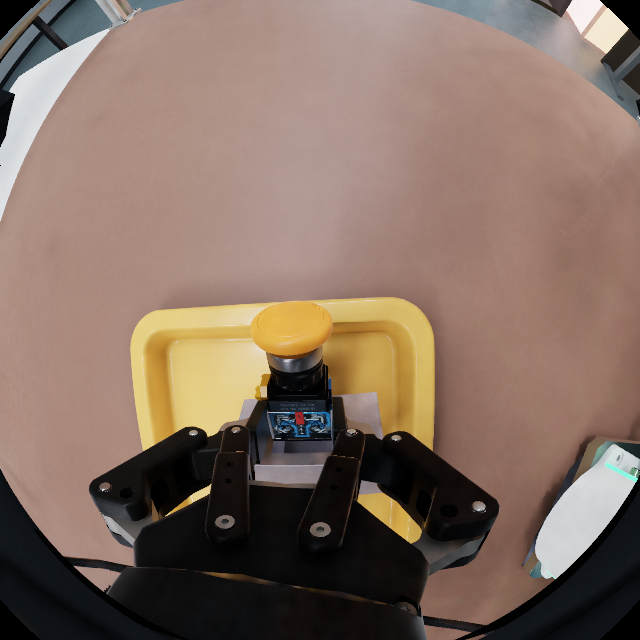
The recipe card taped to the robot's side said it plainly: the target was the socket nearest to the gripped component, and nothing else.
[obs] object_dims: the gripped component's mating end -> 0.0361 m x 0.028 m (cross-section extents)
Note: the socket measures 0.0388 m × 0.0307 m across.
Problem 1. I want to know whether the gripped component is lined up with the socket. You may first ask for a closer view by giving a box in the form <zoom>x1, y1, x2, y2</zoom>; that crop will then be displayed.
<zoom>180, 240, 400, 460</zoom>
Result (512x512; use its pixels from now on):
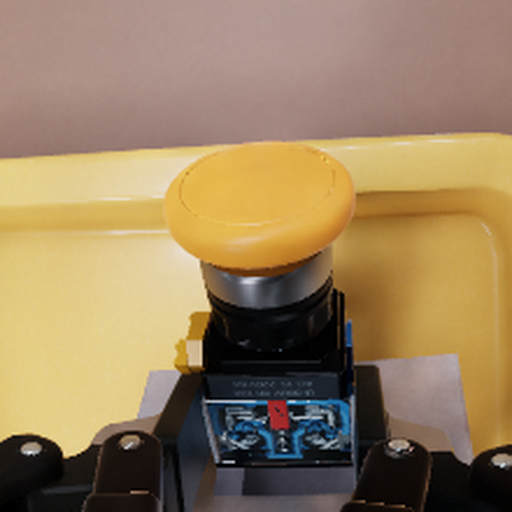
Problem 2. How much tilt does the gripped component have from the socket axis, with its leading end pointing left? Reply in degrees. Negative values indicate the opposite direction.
4
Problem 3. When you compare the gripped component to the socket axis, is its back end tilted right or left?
Right
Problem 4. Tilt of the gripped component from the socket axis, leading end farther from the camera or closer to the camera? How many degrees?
0 deg
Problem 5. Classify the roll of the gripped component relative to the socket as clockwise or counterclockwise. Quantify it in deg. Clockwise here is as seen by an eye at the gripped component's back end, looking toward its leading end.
1 deg counterclockwise
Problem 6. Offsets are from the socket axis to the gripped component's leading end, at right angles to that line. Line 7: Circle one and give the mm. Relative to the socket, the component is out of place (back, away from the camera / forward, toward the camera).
Back, away from the camera, 4 mm
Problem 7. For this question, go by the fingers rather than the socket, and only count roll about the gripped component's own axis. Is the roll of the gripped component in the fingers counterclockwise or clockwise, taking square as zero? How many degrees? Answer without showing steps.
1 deg counterclockwise
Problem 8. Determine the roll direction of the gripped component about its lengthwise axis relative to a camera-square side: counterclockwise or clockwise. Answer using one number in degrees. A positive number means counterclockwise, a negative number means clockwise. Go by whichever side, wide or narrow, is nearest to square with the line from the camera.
-9
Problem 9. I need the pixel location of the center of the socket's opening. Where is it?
(290, 448)
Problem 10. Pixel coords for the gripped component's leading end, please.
(288, 426)
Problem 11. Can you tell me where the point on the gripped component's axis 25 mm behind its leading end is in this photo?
(279, 363)
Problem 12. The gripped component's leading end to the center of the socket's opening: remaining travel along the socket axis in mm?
4 mm
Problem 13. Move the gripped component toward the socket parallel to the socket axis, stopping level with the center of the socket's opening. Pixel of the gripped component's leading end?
(290, 435)
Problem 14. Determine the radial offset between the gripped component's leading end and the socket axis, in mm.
4
